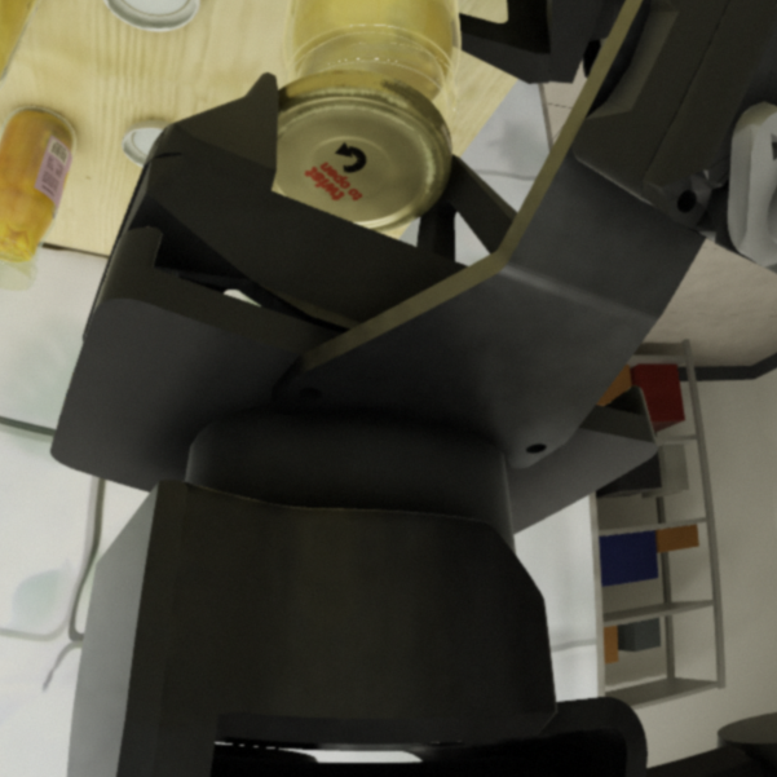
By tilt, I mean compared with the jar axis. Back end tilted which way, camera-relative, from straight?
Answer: Toward the camera.

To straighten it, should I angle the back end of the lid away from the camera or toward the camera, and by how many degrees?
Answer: Away from the camera, 13 degrees

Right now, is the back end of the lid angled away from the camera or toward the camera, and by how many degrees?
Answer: Toward the camera, 13 degrees

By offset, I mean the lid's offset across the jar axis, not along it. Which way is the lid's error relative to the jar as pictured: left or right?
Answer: Left
